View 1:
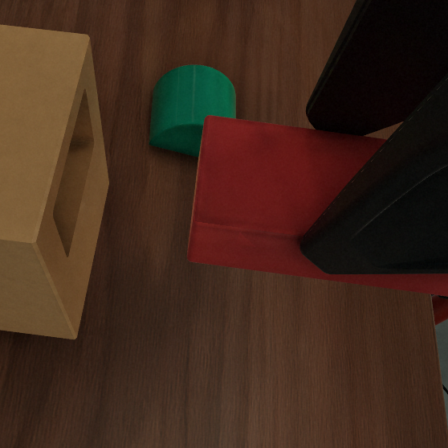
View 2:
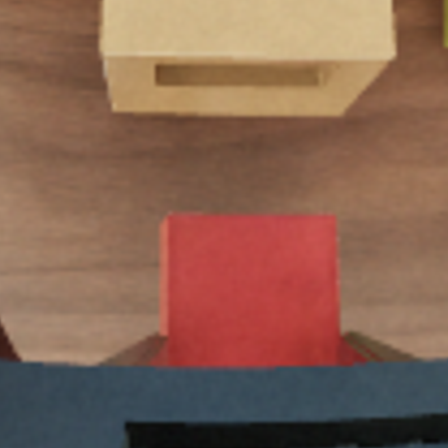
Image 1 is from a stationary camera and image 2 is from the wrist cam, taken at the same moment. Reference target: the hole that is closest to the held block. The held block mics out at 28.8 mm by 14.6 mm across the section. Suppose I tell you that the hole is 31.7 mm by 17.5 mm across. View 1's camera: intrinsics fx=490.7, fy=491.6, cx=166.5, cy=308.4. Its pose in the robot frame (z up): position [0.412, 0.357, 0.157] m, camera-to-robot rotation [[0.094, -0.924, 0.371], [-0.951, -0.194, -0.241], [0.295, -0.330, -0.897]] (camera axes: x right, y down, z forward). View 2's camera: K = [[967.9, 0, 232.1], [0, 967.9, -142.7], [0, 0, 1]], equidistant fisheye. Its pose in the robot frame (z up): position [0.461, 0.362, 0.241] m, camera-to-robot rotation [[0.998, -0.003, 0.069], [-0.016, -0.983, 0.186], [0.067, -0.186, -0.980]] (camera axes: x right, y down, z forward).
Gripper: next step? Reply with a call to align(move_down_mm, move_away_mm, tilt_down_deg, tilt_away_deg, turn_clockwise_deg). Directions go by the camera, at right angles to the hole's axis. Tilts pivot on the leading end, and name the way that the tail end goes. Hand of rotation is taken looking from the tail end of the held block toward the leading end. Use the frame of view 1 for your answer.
align(0.2, -0.5, -1, -2, -4)
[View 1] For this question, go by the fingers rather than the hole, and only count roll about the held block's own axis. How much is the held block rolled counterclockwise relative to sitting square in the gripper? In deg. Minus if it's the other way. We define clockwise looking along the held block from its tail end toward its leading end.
-9
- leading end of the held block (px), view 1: [194, 187]
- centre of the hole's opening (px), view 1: [76, 174]
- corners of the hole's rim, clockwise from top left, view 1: [85, 84], [94, 143], [67, 260], [52, 214]
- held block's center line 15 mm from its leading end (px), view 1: [265, 196]
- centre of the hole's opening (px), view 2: [244, 76]
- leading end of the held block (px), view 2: [247, 216]
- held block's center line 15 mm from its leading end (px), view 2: [248, 301]
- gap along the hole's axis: 0.025 m
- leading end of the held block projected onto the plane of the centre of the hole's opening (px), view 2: [246, 77]
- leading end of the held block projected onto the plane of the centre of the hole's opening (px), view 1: [76, 173]
